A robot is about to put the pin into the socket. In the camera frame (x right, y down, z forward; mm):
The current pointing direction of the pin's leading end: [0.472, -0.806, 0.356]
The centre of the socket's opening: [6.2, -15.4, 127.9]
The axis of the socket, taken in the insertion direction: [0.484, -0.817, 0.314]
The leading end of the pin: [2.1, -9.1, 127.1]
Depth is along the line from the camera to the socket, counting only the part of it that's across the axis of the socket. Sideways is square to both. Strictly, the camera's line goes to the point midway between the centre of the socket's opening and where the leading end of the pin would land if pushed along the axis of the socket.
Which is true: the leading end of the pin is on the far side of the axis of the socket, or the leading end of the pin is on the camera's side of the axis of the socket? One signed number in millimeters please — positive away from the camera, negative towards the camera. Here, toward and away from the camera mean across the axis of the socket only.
1.6

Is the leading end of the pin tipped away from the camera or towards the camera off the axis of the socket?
Away

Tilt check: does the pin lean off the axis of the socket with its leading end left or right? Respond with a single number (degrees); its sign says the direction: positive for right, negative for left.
0

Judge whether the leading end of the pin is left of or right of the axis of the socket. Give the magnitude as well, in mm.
Left, 0.2 mm
